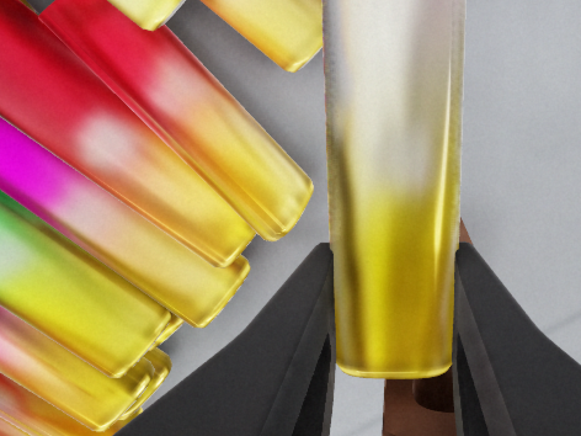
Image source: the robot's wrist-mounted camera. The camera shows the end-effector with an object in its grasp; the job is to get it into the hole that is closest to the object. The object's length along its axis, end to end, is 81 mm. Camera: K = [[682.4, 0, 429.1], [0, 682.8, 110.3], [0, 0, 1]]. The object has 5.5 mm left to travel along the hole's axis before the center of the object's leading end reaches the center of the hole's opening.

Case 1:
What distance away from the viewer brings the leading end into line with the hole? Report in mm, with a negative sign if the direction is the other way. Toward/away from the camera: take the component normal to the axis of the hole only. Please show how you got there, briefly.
Leading end at (394, 363), hole at (476, 386)
Gap along the axis ≈ 5.5 mm
Pushed straight in, it lands at (395, 387)
Its miss has a component of 2.9 px toward the viewer
Scale that way ≈ 4.2 px/mm
Offset = 2.9 / 4.2 = 0.7 mm
Answer: +0.7
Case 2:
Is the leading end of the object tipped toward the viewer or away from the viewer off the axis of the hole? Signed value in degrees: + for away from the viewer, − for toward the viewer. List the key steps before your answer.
If it were straight, the object would be seen about 48° from end-on
It's seen about 52° from end-on
Its back end leans 52 - 48 = 4° away from the viewer, so its leading end points toward the viewer
Answer: -4
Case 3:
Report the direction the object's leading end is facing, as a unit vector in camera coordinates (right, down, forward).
[-0.01, 0.95, 0.30]
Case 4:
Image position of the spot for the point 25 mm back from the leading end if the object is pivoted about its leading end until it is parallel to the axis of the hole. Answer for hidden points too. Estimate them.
(393, 239)
